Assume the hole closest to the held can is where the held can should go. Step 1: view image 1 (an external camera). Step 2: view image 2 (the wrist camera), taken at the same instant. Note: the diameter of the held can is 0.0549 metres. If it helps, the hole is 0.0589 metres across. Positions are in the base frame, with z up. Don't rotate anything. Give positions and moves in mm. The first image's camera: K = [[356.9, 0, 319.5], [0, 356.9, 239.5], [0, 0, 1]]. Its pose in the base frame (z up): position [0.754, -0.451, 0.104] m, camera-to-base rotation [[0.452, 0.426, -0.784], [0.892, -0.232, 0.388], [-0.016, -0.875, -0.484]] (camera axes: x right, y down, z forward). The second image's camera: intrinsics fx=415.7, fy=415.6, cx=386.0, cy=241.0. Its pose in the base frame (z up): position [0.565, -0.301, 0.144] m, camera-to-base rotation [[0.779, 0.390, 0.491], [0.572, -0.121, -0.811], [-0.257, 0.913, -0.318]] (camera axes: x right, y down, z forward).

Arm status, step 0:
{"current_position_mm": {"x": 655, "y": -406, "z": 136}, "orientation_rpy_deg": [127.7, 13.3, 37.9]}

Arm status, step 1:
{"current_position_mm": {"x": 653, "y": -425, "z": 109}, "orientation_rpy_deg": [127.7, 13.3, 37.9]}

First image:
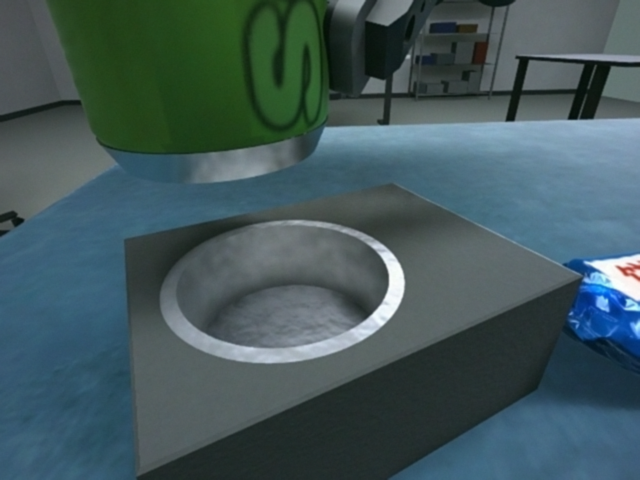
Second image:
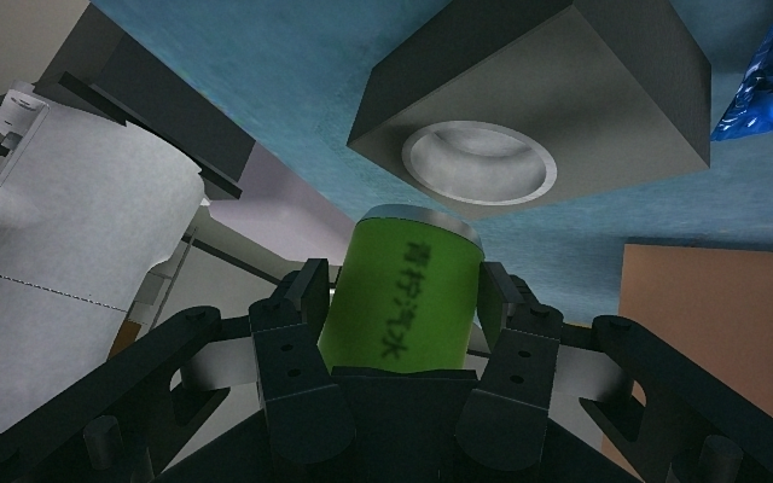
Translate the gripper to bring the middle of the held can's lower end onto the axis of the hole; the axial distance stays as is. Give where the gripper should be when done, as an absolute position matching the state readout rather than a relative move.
{"x": 666, "y": -416, "z": 109}

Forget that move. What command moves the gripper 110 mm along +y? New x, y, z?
{"x": 653, "y": -315, "z": 109}

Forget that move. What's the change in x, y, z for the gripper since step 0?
{"x": -2, "y": -19, "z": -27}
